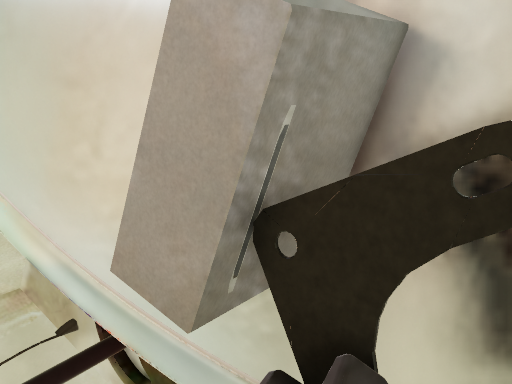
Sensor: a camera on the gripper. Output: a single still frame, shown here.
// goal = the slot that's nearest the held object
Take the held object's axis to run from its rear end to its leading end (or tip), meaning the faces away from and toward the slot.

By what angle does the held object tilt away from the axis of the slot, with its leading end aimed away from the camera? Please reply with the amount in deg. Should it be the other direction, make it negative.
6
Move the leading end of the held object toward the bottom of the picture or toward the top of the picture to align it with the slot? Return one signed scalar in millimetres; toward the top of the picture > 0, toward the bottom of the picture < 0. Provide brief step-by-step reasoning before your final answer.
Leading end at (253, 222), slot at (258, 206)
Gap along the axis ≈ 1.6 mm
Pushed straight in, it lands at (248, 219)
Its miss has a component of 15.9 px toward the bottom of the picture
Scale that way ≈ 3.87 px/mm
Offset = 15.9 / 3.87 = 4.1 mm
=> 4.1
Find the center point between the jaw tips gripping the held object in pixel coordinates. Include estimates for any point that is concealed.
(325, 374)
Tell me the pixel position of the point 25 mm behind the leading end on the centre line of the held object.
(330, 273)
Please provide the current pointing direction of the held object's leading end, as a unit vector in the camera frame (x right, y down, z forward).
[-0.71, -0.44, 0.54]
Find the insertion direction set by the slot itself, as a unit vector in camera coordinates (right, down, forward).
[-0.77, -0.46, 0.45]
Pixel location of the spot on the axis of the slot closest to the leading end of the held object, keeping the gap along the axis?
(263, 209)
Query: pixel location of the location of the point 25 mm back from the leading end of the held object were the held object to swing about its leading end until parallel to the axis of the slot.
(334, 273)
